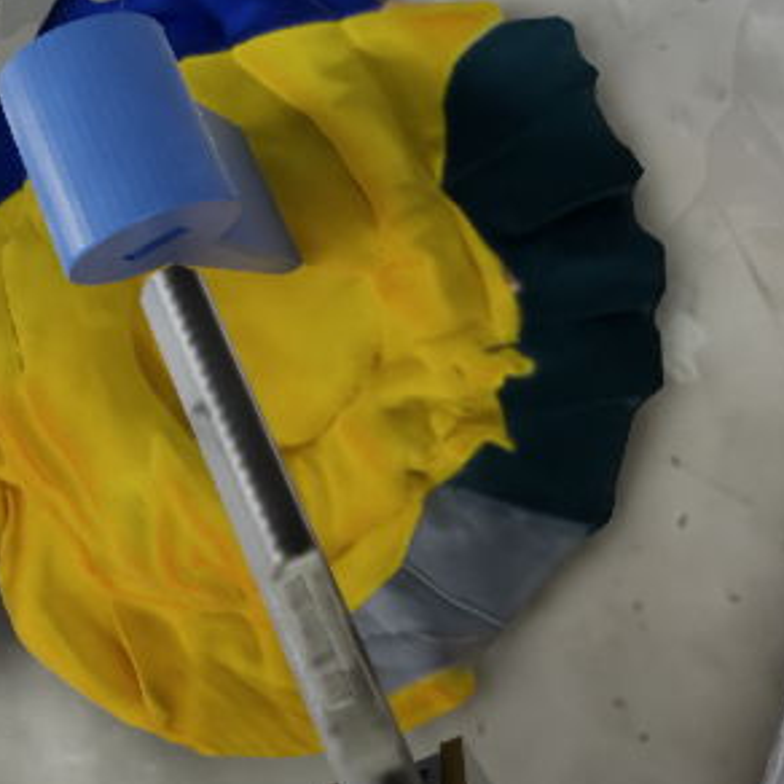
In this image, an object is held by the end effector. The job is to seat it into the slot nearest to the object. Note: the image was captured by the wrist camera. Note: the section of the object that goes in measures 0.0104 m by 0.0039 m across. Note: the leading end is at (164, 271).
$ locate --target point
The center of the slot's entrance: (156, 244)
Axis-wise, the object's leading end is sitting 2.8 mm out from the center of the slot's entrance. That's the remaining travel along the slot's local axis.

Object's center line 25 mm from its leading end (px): (225, 414)
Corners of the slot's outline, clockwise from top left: (120, 259), (178, 226), (191, 229), (134, 261)
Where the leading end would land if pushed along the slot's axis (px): (158, 256)
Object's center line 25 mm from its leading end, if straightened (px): (223, 415)
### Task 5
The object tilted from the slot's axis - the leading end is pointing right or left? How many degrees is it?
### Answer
1° left
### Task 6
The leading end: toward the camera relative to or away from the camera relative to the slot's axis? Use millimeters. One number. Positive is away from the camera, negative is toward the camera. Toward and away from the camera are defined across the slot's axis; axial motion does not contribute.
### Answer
7.5
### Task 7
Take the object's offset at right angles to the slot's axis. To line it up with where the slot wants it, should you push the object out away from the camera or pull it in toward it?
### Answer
Pull in
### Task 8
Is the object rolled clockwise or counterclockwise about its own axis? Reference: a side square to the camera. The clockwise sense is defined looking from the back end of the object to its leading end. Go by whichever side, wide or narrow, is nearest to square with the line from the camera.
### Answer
Counterclockwise
